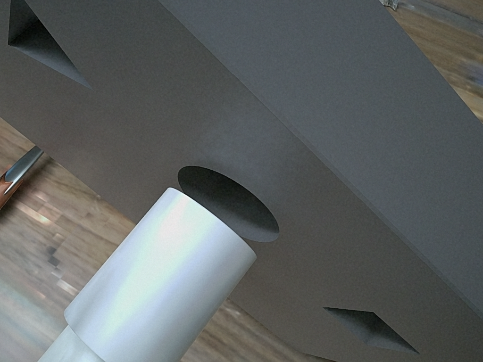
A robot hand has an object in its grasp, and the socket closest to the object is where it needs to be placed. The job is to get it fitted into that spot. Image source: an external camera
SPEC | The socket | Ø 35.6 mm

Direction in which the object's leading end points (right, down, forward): [0.61, -0.76, 0.23]
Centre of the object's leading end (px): (212, 223)
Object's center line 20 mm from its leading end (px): (169, 277)
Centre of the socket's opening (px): (226, 206)
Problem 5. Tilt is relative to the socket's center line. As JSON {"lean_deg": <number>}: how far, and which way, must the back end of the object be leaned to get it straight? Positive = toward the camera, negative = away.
{"lean_deg": 12}
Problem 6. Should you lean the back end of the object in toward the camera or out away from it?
toward
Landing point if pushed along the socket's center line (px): (223, 206)
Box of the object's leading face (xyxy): [168, 186, 257, 258]
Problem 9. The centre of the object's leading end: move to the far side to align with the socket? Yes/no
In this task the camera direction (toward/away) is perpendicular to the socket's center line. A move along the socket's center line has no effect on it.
No
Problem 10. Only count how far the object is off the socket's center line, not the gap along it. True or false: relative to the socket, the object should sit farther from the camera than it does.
False
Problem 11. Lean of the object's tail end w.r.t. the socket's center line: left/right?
Left
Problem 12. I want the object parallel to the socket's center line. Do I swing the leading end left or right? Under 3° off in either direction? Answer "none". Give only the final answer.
Left
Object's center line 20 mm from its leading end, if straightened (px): (174, 279)
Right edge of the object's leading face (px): (256, 258)
